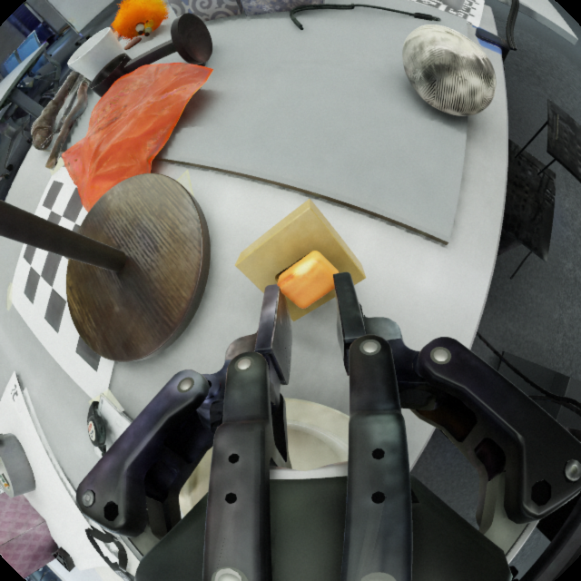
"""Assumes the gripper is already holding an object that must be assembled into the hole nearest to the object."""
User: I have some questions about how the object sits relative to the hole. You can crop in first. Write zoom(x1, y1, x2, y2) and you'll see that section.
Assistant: zoom(230, 210, 350, 330)
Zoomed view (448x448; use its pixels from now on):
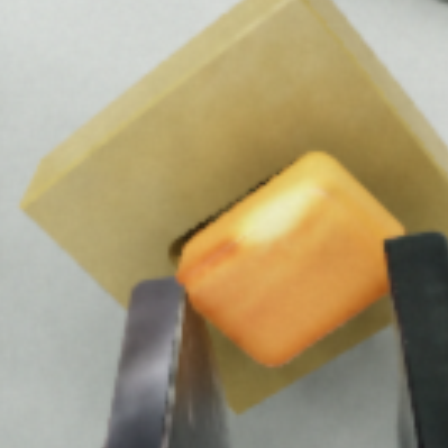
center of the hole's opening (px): (289, 249)
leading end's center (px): (292, 236)
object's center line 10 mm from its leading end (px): (296, 271)
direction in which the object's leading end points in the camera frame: [0.01, -0.43, 0.90]
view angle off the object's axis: 22.2°
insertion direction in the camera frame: [0.06, -0.57, 0.82]
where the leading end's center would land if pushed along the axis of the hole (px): (292, 216)
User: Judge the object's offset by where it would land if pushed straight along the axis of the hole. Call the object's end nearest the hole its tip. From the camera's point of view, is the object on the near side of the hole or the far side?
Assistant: The near side.
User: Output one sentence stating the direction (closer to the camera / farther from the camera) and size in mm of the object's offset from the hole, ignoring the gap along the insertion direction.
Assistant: The object is 4.8 mm closer to the camera.
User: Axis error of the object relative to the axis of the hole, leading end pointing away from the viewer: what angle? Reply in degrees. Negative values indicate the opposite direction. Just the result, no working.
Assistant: 9.0
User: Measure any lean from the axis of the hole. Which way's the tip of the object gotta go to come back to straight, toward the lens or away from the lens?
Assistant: Toward
